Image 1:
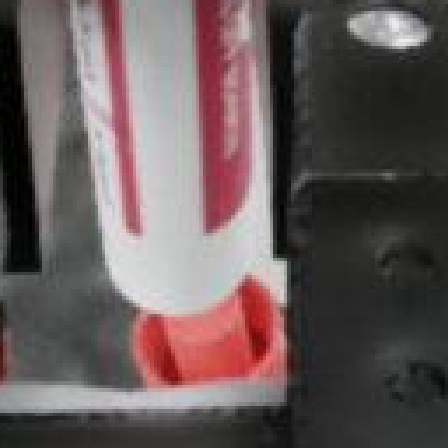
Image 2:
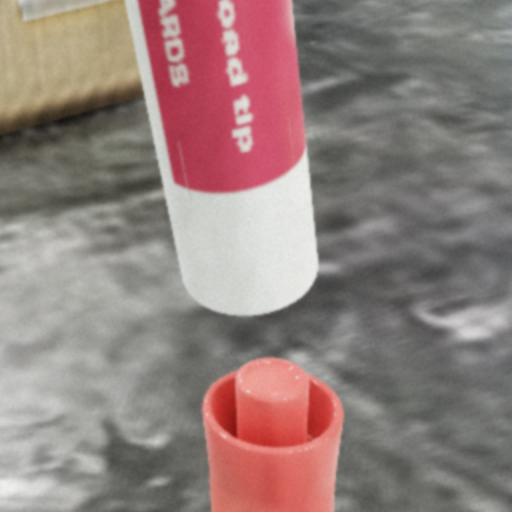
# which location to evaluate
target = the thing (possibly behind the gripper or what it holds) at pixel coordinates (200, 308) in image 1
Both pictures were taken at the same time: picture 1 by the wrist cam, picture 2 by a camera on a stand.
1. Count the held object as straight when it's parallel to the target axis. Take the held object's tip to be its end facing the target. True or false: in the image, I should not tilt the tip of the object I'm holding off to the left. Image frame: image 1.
True
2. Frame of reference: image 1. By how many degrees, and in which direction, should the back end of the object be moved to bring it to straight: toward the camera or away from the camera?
11°, away from the camera
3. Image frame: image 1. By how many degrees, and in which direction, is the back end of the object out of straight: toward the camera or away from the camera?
11°, toward the camera
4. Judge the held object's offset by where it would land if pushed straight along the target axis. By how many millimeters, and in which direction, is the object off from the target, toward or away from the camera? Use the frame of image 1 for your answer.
3.0 mm toward the camera
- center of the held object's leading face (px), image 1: (178, 248)
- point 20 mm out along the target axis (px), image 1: (173, 210)
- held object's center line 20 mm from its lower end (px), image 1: (172, 164)
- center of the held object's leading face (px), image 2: (249, 272)
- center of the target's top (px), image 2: (271, 377)
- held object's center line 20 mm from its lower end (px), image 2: (229, 142)
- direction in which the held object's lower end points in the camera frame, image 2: [0.22, 0.81, 0.54]
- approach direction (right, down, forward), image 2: [0.08, 0.91, 0.41]
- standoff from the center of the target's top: 16.9 mm
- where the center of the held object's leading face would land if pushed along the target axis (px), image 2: (250, 381)
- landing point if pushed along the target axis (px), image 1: (202, 330)
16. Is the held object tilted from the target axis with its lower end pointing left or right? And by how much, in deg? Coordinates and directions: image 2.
6 degrees right
